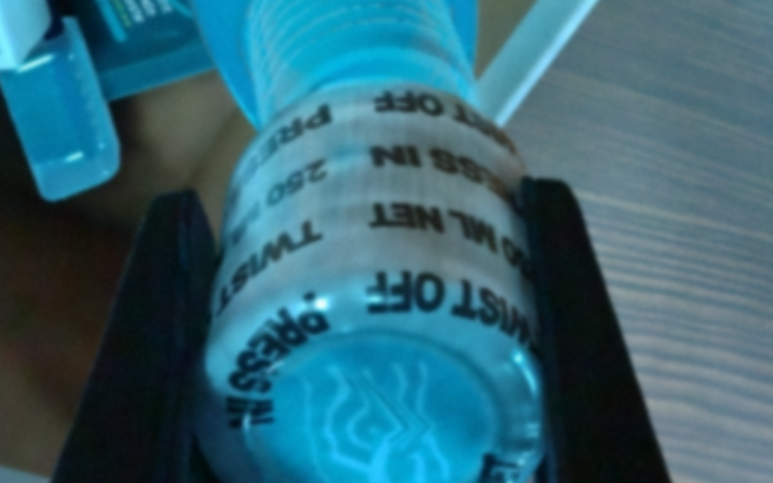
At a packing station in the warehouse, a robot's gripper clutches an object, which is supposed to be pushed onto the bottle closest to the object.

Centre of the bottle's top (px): (378, 140)
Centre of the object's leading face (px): (381, 196)
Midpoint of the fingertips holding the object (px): (379, 220)
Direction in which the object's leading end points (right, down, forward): [-0.03, -0.53, 0.85]
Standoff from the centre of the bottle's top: 4.0 mm
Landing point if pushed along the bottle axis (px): (375, 174)

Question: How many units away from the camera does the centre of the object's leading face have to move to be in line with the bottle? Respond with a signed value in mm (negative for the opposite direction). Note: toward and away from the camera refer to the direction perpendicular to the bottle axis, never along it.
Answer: -4.5

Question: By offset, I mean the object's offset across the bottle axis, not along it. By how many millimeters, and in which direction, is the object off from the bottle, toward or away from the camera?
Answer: 4.5 mm away from the camera

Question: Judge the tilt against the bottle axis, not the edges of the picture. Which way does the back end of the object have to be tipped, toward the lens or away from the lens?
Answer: Away from the lens

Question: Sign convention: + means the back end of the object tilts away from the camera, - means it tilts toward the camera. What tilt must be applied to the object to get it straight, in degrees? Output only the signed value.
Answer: +6.4

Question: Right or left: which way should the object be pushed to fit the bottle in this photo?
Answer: It should be pushed to the right.

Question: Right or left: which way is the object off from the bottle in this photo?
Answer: It's off to the left.

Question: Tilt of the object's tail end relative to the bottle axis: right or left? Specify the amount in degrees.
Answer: Left, 9.1°
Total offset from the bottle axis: 4.7 mm
